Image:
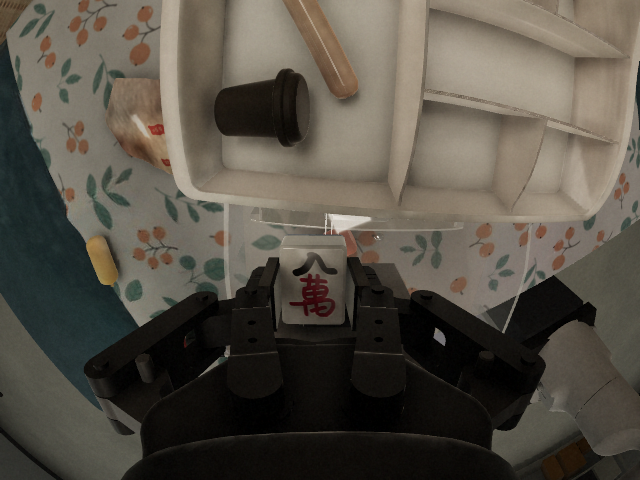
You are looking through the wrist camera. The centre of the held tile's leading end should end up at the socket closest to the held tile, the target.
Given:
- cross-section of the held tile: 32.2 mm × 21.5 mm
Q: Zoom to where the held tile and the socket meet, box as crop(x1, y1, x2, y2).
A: crop(200, 210, 390, 400)
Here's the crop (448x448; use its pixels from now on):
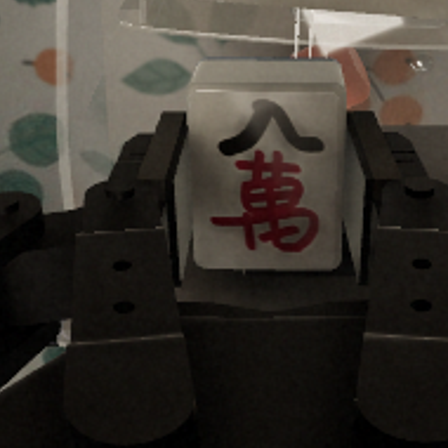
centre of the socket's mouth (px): [317, 245]
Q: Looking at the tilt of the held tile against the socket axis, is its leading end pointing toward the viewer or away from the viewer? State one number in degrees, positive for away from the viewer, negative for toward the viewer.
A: -7
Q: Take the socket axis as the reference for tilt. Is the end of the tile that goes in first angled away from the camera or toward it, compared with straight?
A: toward
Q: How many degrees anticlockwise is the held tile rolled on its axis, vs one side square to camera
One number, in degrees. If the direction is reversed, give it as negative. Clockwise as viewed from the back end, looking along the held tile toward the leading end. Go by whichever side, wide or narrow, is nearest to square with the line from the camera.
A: -2
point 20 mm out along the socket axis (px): [321, 174]
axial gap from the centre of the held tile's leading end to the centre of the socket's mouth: 2.6 mm
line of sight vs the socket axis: 53°
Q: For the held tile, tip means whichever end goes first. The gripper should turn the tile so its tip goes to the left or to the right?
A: So the tip goes to the left.
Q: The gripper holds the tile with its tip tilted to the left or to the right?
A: The tip is tilted to the right.
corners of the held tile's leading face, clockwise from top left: [205, 225], [335, 226], [340, 272], [194, 270]
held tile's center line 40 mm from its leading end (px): [267, 82]
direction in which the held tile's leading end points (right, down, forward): [0.00, 0.96, 0.28]
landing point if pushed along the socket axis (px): [268, 256]
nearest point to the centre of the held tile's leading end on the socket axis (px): [317, 236]
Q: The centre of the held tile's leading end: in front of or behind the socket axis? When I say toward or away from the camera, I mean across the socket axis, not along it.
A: in front
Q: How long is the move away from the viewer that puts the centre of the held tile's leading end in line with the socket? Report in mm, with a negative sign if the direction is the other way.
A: 5.5
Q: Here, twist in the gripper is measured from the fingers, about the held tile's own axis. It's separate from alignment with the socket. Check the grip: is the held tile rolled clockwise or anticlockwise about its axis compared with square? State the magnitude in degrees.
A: clockwise, 2°
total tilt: 8°
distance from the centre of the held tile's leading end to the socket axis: 12.6 mm
